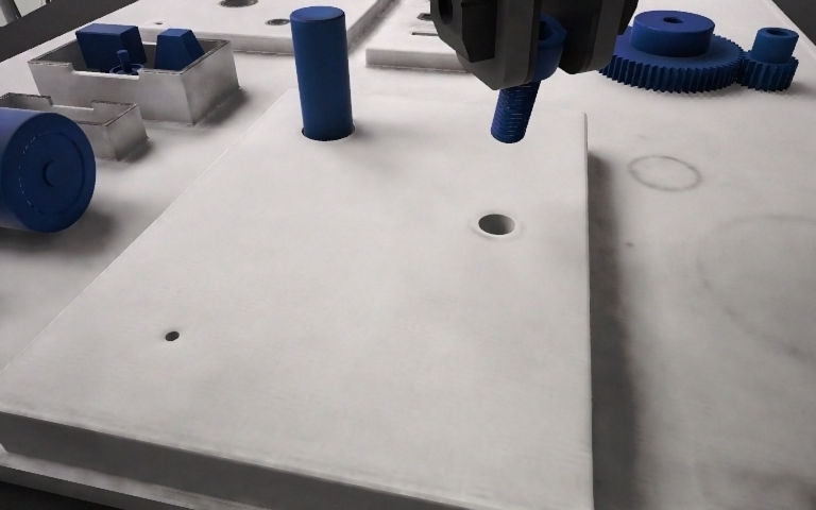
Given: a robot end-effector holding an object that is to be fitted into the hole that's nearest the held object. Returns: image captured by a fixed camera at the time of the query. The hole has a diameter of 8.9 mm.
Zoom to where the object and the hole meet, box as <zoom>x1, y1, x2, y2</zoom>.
<zoom>330, 0, 580, 250</zoom>
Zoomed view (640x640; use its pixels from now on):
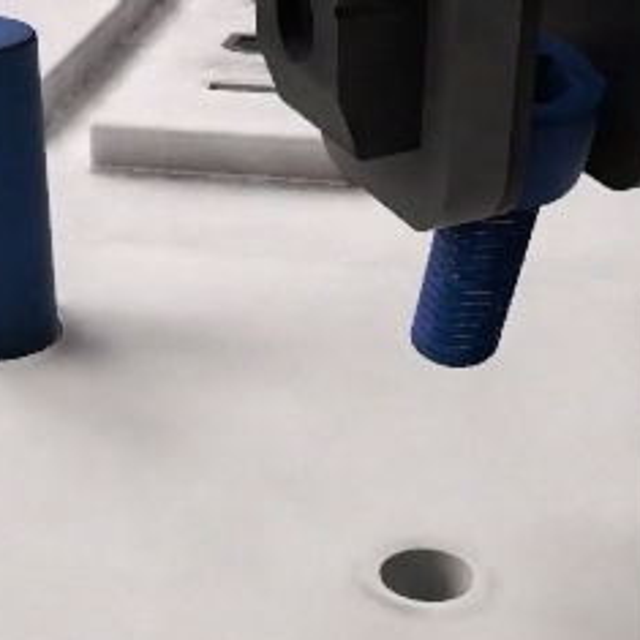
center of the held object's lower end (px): (453, 340)
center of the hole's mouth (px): (427, 573)
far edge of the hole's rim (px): (430, 548)
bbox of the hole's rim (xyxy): [380, 548, 475, 600]
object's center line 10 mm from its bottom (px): (476, 256)
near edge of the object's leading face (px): (448, 371)
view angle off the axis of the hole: 56.3 deg
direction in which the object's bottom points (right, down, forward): [-0.07, 0.57, 0.82]
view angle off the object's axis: 48.0 deg
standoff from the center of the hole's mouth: 20 mm
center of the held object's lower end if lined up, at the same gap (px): (445, 383)
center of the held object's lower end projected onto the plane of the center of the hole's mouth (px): (435, 525)
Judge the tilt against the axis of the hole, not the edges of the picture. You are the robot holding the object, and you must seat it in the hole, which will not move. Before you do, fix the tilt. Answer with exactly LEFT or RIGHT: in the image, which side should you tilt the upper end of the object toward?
LEFT
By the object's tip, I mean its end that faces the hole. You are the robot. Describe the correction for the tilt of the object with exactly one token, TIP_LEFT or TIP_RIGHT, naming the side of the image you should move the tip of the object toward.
TIP_RIGHT
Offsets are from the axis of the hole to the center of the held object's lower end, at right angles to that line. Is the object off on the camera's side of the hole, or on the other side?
the other side
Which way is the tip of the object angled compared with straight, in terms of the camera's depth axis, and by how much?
Away from the camera, 17.3°
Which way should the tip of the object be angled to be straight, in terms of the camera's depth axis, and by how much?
Toward the camera, 17.3°
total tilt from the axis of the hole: 18.7 deg
